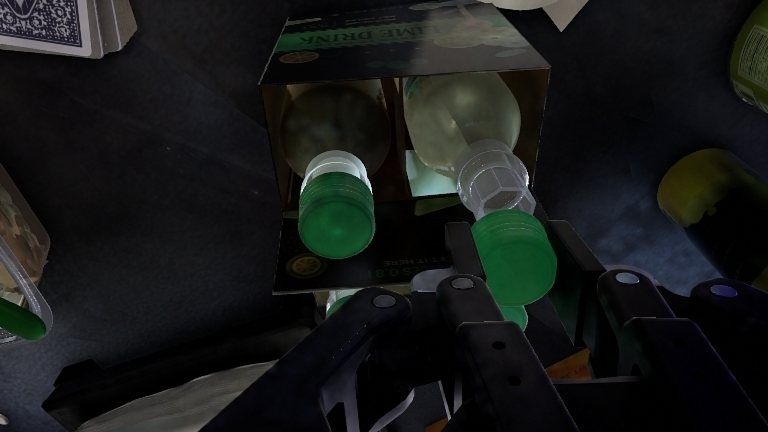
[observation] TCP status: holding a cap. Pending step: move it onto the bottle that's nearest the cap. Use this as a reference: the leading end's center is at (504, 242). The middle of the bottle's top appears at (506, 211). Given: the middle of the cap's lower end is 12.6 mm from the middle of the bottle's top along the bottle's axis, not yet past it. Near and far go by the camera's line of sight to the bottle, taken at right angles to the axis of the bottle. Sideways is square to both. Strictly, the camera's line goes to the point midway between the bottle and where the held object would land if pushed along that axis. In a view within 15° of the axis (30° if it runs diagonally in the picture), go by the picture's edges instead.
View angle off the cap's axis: 33°
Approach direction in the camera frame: [-0.08, -0.56, 0.83]
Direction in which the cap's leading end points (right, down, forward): [0.02, -0.48, 0.88]
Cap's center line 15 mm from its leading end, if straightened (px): (518, 272)
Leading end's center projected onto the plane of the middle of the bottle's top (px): (494, 219)

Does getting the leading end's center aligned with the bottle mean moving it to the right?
Yes

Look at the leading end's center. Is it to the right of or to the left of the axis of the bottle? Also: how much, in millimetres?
Left, 4.6 mm

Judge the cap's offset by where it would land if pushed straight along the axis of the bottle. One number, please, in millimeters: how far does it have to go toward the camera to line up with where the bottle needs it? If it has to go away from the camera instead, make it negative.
+1.0 mm

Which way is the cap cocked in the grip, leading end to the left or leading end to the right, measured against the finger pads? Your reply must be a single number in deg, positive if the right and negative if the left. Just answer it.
+1

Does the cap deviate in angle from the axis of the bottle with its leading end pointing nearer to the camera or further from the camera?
Further
